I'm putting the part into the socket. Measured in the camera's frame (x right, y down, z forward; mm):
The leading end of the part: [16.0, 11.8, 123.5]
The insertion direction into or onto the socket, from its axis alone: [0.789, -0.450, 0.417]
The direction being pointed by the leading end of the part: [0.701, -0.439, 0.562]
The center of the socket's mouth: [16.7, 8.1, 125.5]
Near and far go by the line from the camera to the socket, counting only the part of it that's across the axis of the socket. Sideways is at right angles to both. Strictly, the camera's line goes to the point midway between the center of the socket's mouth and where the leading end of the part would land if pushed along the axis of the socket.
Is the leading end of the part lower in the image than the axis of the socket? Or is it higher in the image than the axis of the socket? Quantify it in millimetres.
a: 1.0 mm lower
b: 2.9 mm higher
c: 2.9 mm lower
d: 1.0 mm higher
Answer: c
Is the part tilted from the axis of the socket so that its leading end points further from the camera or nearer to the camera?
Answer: Further
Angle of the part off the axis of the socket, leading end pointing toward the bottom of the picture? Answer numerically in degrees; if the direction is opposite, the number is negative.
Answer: -3
